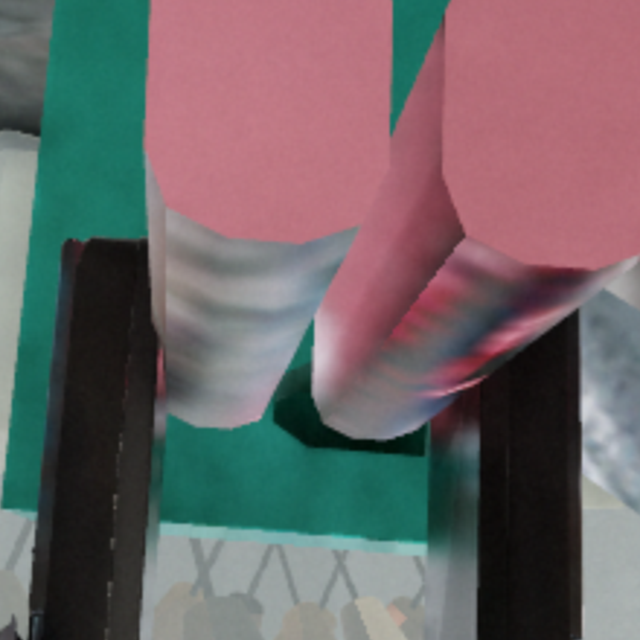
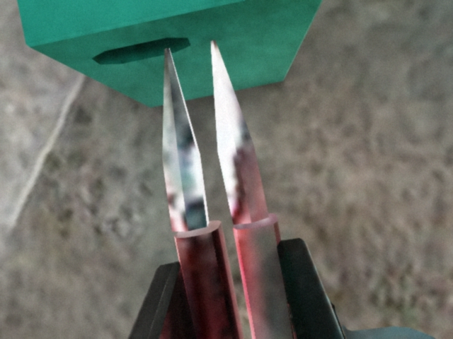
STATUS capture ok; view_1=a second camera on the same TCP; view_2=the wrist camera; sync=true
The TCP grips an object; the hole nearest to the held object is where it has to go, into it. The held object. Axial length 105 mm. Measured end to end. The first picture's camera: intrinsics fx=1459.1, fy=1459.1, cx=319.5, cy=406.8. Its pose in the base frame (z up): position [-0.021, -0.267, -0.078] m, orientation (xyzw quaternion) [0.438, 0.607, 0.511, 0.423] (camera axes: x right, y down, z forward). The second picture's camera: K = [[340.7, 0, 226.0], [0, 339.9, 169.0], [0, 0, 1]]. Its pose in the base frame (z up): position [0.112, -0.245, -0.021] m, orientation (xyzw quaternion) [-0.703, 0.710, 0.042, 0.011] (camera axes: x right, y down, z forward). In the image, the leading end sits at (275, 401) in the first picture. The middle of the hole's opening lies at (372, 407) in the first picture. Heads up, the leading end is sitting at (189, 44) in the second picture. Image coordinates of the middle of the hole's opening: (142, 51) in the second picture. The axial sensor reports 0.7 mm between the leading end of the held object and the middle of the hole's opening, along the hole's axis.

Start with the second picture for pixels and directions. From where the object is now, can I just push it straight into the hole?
No. Move the object 10.8 mm left and 2.3 mm away from the camera. Then push it straight in.
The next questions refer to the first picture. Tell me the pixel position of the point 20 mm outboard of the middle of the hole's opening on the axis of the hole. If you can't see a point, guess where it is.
(398, 384)
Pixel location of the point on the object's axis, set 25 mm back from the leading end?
(292, 367)
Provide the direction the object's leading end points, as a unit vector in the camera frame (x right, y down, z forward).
[-0.10, 0.13, 0.99]
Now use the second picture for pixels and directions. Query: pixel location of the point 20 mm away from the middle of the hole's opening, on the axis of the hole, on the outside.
(158, 138)
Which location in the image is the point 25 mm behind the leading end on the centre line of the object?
(209, 154)
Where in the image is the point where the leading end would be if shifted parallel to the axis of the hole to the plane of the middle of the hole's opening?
(189, 41)
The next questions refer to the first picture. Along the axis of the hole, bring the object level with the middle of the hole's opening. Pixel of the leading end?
(274, 402)
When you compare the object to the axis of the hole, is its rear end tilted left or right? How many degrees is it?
0°
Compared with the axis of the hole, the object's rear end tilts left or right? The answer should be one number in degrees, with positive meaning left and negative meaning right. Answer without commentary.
0
